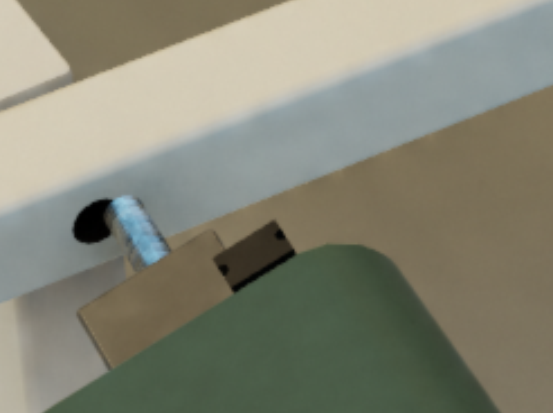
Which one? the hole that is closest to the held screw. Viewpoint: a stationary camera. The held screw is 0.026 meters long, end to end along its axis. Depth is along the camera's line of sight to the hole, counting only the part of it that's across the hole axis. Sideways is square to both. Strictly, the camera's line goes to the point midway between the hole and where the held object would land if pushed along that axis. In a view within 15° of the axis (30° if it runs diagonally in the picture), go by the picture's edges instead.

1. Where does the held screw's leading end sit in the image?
(121, 209)
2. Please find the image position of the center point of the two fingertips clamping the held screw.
(189, 343)
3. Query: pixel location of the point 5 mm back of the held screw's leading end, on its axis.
(137, 234)
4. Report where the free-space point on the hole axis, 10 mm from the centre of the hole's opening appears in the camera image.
(138, 273)
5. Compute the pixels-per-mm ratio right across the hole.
8.8
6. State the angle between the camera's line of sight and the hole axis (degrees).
48 deg
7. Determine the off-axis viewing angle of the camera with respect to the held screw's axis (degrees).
41 deg
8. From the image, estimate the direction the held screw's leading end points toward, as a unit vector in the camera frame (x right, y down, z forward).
[-0.38, -0.56, 0.74]
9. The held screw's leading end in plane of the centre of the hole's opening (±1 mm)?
Yes
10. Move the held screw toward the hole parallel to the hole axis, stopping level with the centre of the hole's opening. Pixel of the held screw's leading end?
(119, 206)
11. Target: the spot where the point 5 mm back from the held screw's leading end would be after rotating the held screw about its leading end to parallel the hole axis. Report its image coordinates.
(142, 235)
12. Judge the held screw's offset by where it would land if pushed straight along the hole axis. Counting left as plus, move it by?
3 mm
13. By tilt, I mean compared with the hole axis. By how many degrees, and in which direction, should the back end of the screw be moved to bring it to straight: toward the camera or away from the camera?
8°, away from the camera
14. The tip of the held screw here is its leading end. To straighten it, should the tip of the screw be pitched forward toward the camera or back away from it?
The tip should be pitched forward toward the camera.
